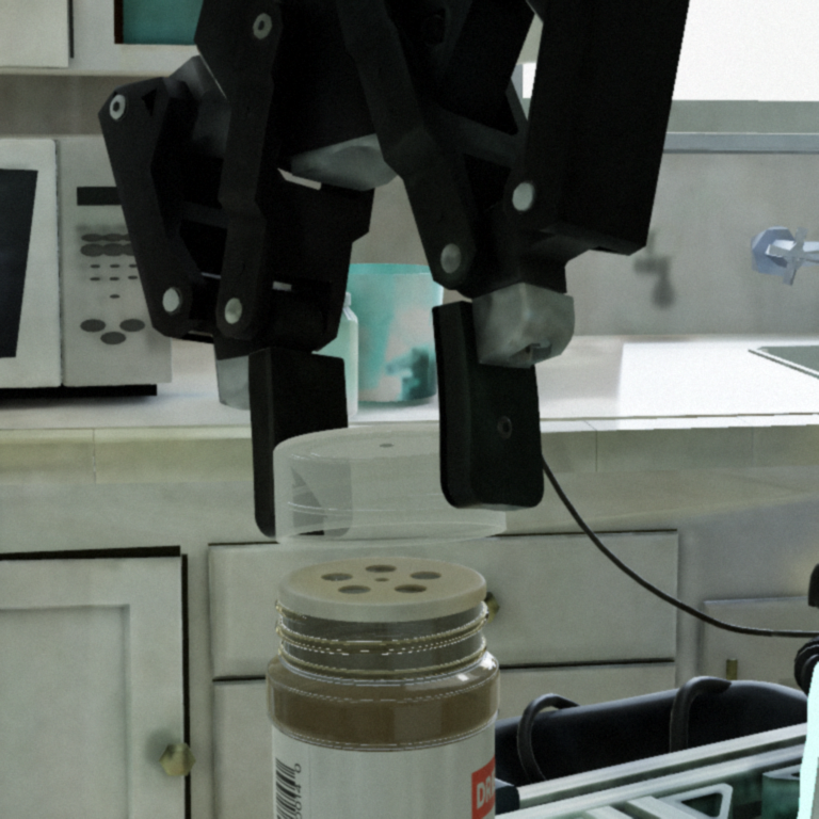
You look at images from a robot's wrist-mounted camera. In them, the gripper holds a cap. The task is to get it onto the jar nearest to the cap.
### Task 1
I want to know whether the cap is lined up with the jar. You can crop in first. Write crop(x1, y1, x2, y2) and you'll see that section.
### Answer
crop(250, 260, 660, 670)
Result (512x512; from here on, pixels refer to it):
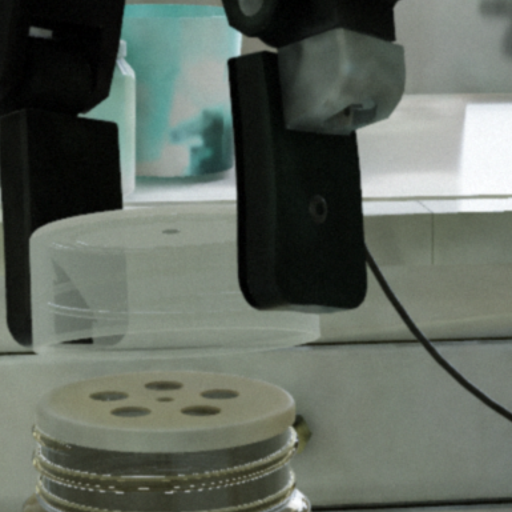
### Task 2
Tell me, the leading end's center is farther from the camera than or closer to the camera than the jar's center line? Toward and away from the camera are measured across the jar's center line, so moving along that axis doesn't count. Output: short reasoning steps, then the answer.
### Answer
Leading end at (176, 344), jar at (164, 398)
Gap along the axis ≈ 7.4 mm
Pushed straight on, it lands at (177, 392)
Its miss has a component of 5.9 px farther from the camera
Scale that way ≈ 1.52 px/mm
Offset = 5.9 / 1.52 = 3.9 mm
Answer: farther
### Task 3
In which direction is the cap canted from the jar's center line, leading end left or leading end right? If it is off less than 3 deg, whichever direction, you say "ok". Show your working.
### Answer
Leading end at (176, 344)
10 mm back along its center line: (173, 279)
If it were straight, that would be at (175, 280)
The difference has a component of 2.3 px left
At about 6.55 px/mm, that's 2.3 / 6.55 = 0.4 mm
Its back end leans asin(0.4 / 10) = 2° that way, so its leading end points right
Answer: ok
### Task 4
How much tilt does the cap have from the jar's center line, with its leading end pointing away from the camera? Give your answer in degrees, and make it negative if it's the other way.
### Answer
-18
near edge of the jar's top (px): (164, 430)
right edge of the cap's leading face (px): (320, 337)
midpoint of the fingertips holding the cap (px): (179, 335)
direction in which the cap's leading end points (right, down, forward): [0.05, 0.98, -0.17]
